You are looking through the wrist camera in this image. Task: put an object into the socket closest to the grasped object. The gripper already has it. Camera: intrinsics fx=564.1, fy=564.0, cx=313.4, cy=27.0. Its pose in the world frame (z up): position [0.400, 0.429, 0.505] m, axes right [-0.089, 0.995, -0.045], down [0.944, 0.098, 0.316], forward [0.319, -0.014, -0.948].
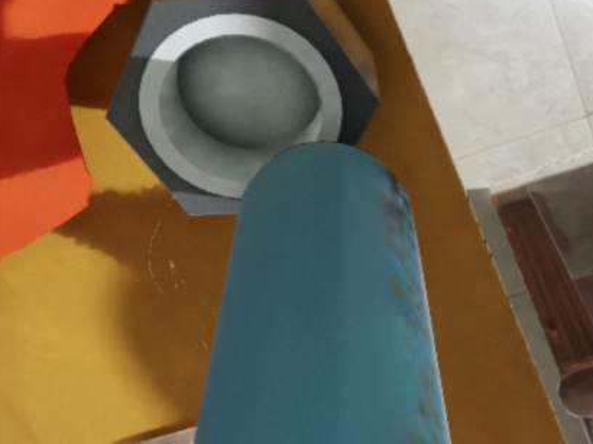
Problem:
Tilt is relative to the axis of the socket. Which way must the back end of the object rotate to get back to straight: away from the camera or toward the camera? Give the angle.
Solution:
Toward the camera, 6°
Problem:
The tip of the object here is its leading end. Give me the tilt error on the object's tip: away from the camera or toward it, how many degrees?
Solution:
Toward the camera, 6°
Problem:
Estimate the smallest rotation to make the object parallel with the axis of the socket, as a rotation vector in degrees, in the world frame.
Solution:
[1, -6, 0]
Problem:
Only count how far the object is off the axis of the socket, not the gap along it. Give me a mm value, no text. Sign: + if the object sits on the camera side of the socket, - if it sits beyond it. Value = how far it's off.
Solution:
-8.4
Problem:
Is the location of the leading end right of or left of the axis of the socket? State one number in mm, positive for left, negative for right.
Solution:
-27.7
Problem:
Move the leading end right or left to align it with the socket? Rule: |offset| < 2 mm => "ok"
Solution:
left
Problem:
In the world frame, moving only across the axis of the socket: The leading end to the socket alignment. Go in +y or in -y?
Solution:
-y
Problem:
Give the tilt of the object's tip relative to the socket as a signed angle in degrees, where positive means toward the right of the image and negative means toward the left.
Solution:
-2°
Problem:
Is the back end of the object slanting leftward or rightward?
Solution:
It slants rightward.
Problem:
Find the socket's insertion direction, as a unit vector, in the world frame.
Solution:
[0.00, 0.00, -1.00]
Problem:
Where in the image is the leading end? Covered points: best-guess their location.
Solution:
(325, 200)
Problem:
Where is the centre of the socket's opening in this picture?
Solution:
(240, 111)
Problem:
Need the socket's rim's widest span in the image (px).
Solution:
164 px
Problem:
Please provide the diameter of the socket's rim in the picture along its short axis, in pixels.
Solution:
145 px
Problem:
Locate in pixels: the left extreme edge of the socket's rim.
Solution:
(159, 96)
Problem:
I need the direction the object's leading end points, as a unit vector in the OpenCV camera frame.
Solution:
[0.03, -0.42, 0.91]
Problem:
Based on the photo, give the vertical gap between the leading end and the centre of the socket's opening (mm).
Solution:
23.2 mm
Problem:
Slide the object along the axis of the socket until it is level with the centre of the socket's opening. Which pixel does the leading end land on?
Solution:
(327, 153)
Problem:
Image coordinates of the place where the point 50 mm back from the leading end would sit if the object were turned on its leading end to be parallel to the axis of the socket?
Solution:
(317, 374)
